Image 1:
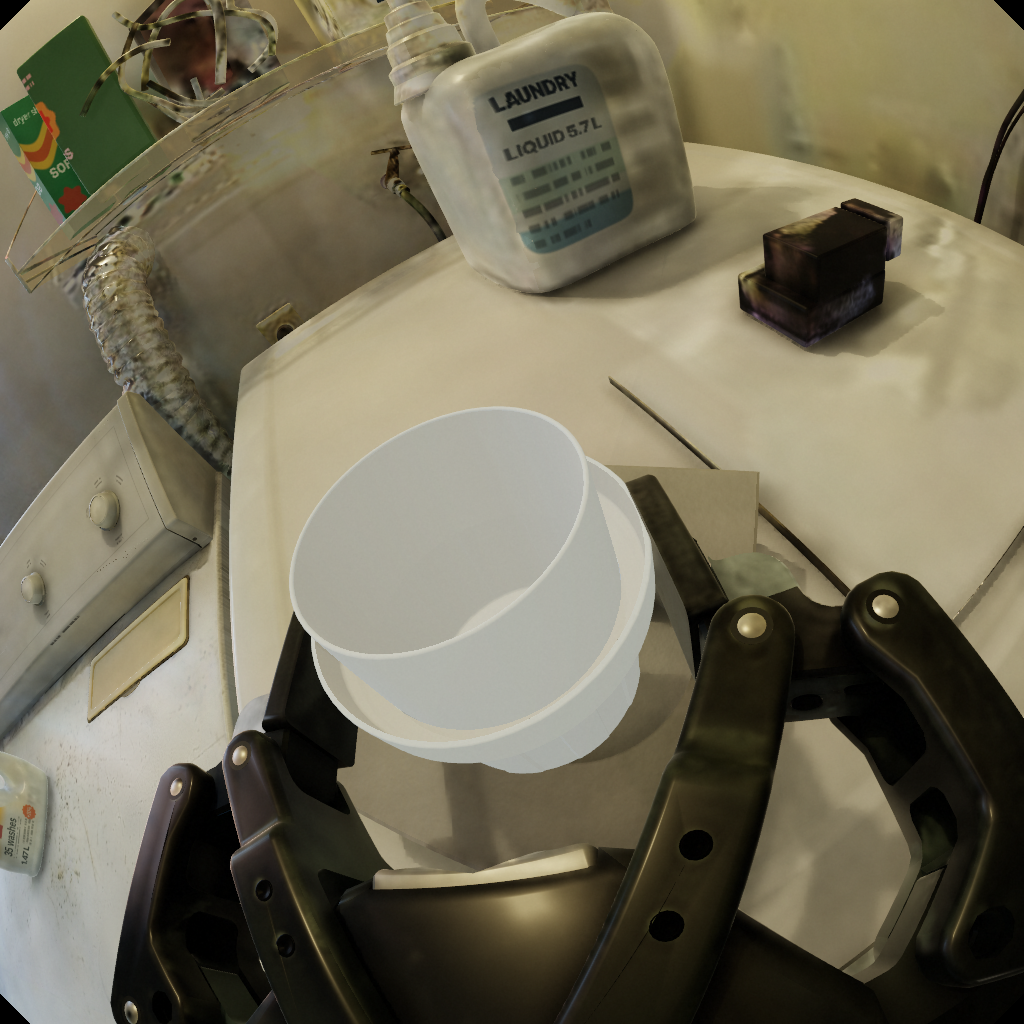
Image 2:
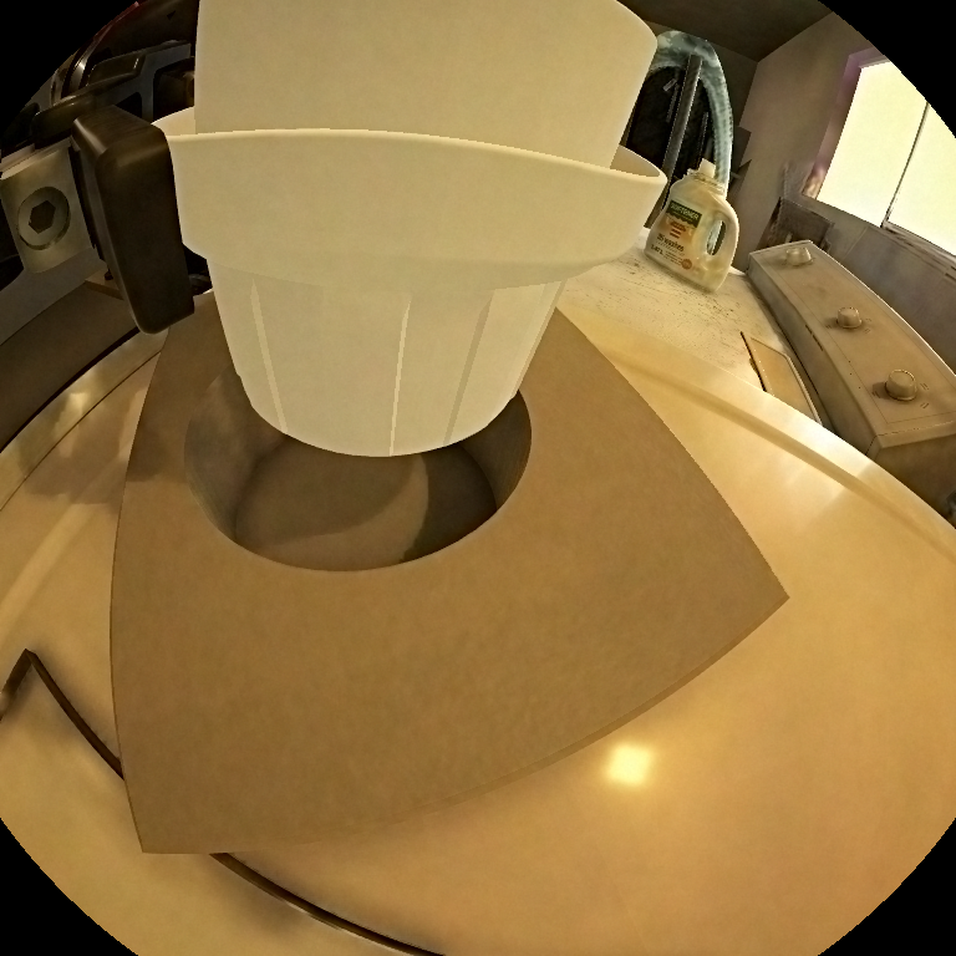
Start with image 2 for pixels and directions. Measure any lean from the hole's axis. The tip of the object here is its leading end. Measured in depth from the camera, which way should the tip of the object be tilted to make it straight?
Toward the camera
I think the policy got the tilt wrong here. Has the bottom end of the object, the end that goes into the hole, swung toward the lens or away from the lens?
away
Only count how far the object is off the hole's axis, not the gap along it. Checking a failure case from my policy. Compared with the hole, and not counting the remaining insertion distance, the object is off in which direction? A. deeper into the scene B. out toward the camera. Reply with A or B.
A
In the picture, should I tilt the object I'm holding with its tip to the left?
No
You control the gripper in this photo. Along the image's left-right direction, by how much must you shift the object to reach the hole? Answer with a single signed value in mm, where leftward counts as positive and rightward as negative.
+5.5 mm
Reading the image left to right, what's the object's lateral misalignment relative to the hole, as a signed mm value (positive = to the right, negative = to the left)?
+5.5 mm
